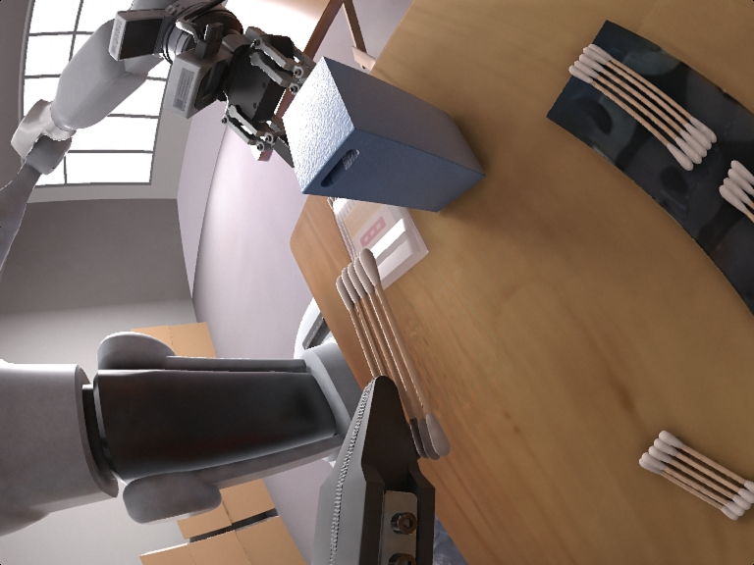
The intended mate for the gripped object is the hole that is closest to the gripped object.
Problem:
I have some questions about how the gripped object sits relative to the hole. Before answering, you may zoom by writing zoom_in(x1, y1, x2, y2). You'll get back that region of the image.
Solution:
zoom_in(90, 70, 490, 470)
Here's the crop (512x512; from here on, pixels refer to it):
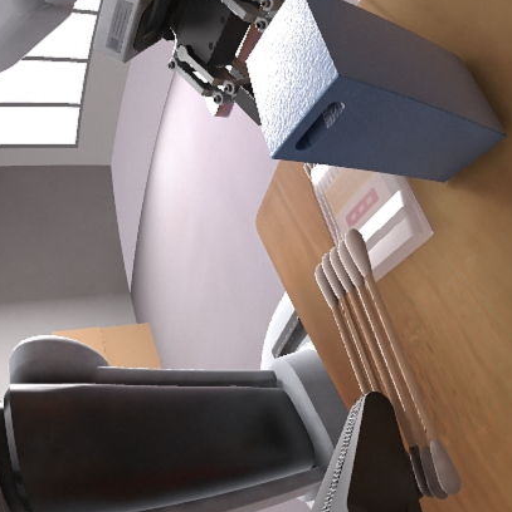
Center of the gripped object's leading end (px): x=335, y=245

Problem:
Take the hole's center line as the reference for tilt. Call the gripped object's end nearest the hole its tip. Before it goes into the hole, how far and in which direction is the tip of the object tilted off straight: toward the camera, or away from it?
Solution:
6° away from the camera

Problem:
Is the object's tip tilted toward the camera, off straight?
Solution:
No.
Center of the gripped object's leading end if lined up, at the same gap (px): x=354, y=225
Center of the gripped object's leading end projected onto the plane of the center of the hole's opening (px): x=304, y=151
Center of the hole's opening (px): x=319, y=127
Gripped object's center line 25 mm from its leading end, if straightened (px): x=364, y=333

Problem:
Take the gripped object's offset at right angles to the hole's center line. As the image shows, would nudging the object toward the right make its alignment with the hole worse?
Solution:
No

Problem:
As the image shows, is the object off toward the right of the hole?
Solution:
No
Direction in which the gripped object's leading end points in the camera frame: [-0.35, -0.87, 0.36]
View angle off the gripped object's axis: 64°

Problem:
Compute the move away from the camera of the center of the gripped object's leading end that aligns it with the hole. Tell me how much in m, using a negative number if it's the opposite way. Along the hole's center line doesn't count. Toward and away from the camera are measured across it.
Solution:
-0.009

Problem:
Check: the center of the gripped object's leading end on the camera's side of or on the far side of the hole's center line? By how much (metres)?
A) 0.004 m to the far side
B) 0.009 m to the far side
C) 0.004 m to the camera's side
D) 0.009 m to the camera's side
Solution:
B
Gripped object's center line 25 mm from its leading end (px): x=367, y=330
